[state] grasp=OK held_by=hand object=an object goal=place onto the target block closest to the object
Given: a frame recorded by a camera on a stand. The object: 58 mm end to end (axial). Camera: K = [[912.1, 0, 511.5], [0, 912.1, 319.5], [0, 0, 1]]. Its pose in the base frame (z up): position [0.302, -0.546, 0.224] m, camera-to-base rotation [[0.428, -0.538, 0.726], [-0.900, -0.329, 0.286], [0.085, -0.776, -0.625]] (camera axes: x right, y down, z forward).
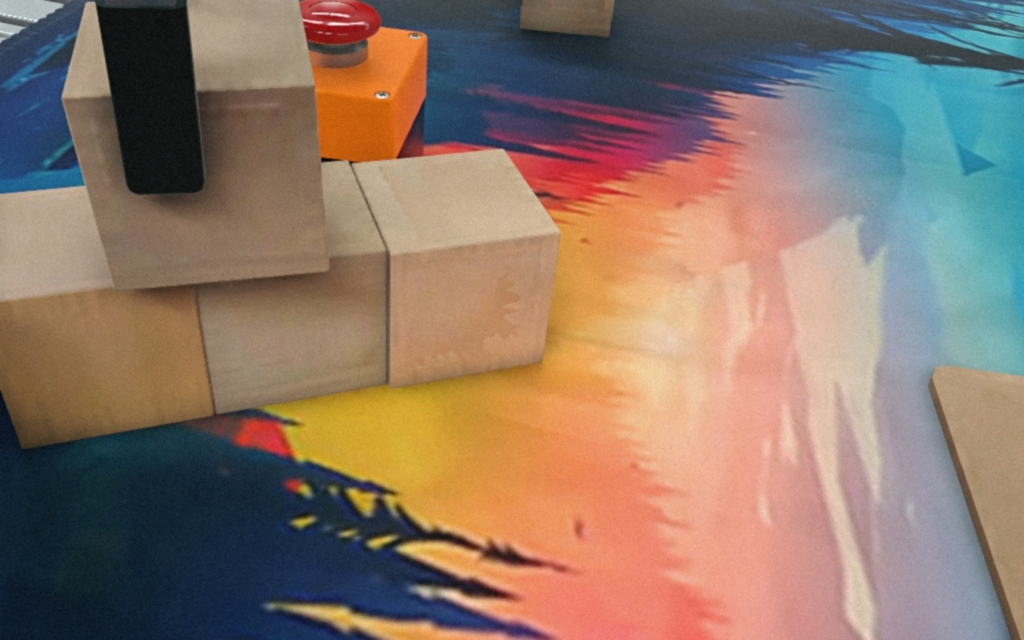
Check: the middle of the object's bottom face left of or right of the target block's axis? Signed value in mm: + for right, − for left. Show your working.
Leading end at [223, 224], target block at [278, 211]
Gap along the axis ≈ 6.8 mm
Pushed straight on, it lands at [225, 242]
Its miss has a component of 55.6 px left
Scale that way ≈ 3.25 px/mm
Offset = 55.6 / 3.25 = 17.1 mm
So: -17.1

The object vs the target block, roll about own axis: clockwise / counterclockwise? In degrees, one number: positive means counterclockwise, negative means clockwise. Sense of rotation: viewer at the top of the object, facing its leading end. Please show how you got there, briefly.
Across its leading end, its midline runs from [121, 232] to [320, 216]
Matched to the target block, that would run from [121, 238] to [319, 211]
So it's rolled about 6° clockwise
So: -6

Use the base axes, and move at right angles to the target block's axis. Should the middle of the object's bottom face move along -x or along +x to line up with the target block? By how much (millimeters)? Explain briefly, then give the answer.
Move right ≈ 17.1 mm, along [0.66, -0.75, 0.00]
Move farther from the camera ≈ 16.0 mm, along [0.75, 0.66, 0.00]
x: 17.1 × 0.66 + 16.0 × 0.75 = 23.3 mm
So: +x, 23.3 mm

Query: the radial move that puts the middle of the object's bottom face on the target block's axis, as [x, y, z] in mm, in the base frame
[23.3, -2.4, 0.0]

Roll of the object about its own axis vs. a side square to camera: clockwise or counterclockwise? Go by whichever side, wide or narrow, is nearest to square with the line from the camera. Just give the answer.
clockwise

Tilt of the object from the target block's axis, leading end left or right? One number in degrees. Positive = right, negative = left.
1

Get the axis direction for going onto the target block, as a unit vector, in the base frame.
[0.00, 0.00, -1.00]

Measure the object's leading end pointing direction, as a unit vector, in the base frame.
[0.03, -0.01, -1.00]

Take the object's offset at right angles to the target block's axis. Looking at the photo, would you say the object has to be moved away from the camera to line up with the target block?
Yes

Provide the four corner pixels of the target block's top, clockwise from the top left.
[176, 175], [348, 158], [388, 249], [192, 275]

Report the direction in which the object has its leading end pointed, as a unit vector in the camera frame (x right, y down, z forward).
[-0.07, 0.76, 0.64]

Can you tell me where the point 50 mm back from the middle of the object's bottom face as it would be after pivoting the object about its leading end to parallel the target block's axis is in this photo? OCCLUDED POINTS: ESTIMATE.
[202, 69]
